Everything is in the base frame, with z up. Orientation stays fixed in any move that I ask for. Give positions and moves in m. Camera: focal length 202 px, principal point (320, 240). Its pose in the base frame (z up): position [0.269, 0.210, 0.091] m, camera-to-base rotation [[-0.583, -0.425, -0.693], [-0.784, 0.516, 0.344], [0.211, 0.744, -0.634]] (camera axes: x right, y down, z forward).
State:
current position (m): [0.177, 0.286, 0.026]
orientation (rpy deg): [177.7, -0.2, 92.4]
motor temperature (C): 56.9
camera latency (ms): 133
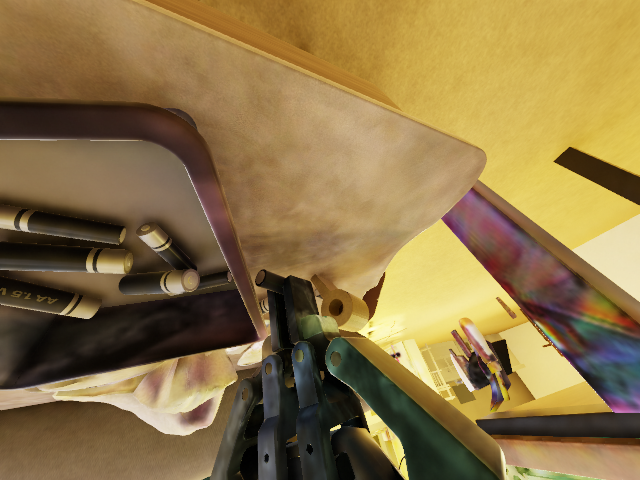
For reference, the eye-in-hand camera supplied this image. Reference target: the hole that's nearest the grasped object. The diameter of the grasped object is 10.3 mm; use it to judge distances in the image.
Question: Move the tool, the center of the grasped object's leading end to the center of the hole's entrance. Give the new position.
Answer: [0.138, 0.290, 0.025]

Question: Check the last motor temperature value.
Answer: 56.9 C

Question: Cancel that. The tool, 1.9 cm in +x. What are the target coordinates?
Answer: [0.196, 0.286, 0.026]
